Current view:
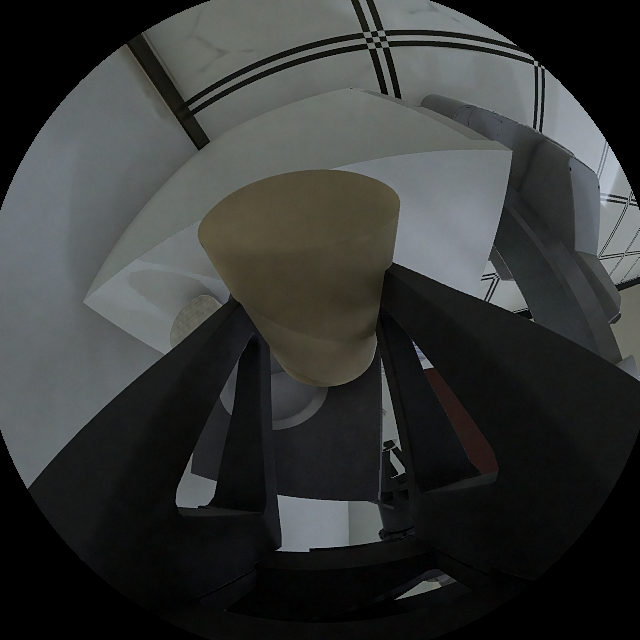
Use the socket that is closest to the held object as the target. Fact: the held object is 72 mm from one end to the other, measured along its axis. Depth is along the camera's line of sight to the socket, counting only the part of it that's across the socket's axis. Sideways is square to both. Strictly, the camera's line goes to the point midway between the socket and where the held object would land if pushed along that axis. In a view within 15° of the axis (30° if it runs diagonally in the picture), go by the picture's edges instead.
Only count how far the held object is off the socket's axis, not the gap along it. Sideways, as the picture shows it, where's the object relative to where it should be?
Too far right
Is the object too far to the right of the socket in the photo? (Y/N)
Y
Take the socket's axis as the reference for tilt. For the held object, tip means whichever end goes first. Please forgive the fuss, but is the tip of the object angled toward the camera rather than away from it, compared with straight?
Yes
